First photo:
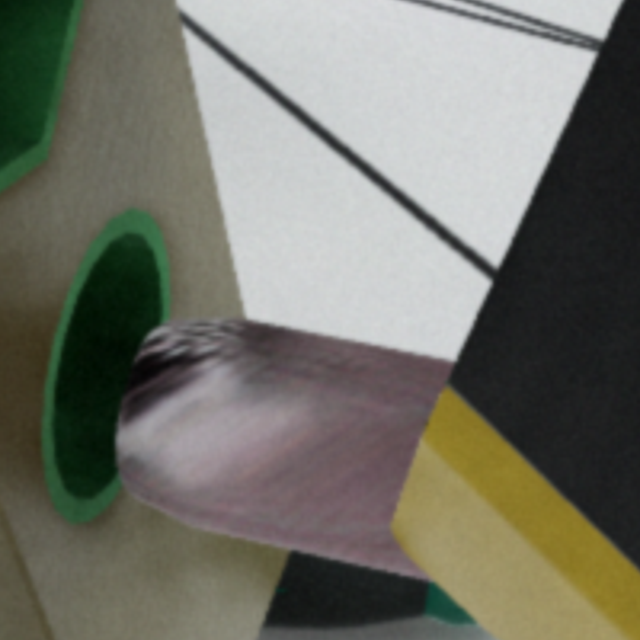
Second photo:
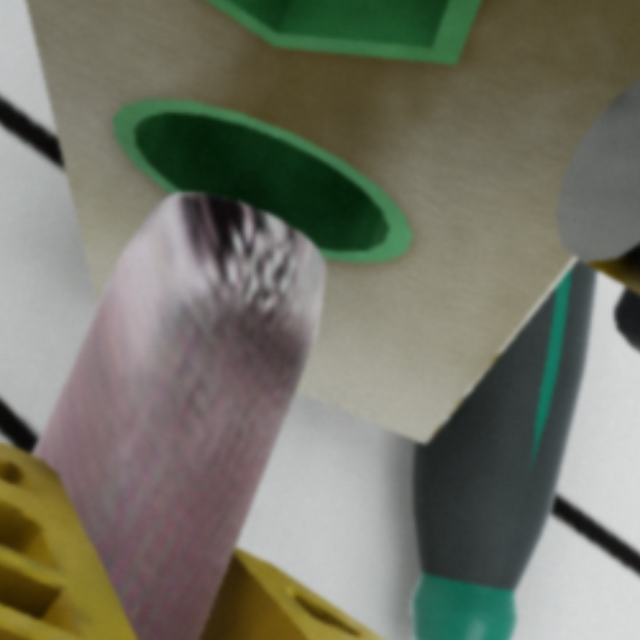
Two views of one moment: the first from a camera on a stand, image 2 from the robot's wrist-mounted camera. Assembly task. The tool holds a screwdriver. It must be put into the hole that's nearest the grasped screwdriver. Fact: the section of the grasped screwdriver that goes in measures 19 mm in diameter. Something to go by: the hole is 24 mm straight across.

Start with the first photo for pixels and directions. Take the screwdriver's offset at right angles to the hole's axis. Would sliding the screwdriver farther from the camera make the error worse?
Yes
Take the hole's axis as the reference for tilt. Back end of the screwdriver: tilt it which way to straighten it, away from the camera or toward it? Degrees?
Toward the camera, 2°
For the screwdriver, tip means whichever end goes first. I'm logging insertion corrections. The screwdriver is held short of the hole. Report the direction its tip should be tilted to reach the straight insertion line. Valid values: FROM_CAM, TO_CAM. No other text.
FROM_CAM
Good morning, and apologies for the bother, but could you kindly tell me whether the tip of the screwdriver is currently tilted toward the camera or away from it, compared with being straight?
Toward
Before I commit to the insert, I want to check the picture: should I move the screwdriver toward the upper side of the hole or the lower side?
Move it toward the upper side in the picture.
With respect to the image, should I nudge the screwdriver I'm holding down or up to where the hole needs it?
up
